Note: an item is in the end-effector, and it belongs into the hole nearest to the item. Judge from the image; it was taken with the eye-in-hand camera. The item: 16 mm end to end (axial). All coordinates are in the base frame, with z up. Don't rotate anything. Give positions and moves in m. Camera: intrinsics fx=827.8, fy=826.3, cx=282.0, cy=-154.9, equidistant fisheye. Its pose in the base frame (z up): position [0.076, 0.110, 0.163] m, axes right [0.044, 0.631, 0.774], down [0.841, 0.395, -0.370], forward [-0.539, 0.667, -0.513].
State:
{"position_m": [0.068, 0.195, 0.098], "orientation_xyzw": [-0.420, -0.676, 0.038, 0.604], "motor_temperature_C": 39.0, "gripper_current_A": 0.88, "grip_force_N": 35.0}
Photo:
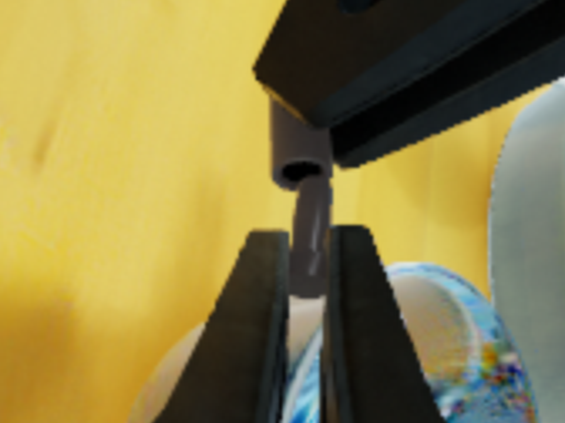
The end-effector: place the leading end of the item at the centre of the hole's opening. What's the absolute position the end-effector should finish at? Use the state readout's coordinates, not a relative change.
[0.066, 0.195, 0.096]
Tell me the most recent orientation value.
[-0.420, -0.676, 0.038, 0.604]
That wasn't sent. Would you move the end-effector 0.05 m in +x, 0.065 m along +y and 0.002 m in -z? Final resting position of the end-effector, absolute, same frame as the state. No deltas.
[0.118, 0.260, 0.096]
